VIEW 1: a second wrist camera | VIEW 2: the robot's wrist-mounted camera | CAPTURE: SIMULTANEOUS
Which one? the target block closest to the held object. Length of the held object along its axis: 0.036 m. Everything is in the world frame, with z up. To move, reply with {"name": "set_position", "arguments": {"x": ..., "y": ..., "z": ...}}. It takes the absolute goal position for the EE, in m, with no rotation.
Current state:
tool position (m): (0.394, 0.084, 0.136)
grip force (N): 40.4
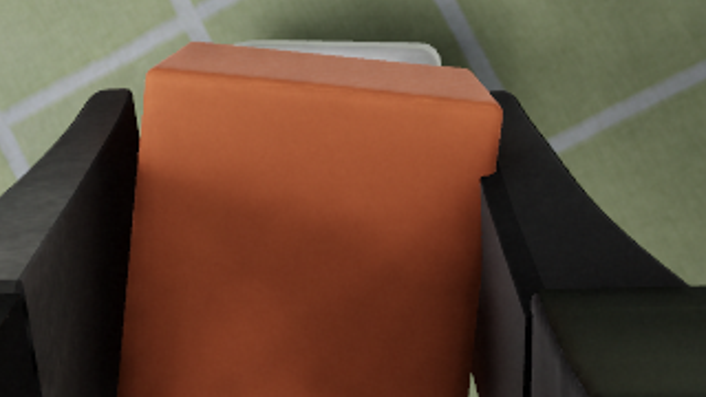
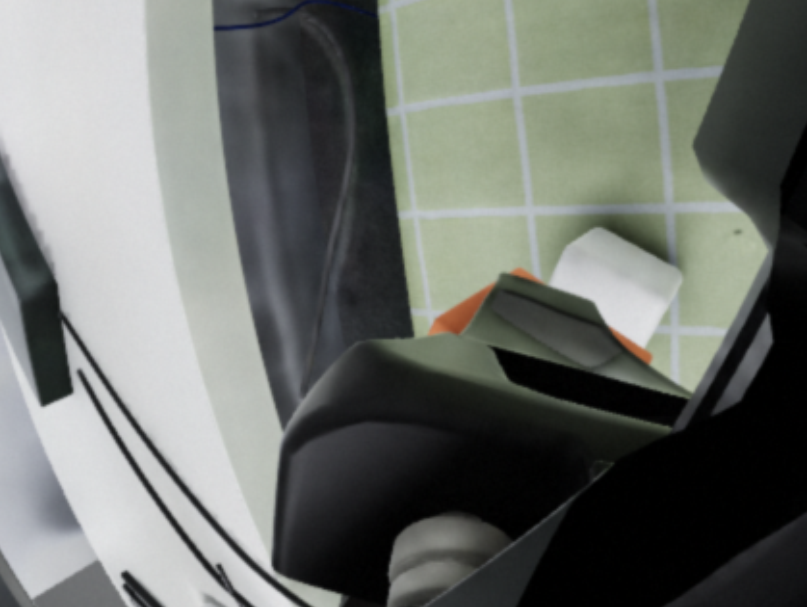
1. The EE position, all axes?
(0.394, 0.084, 0.136)
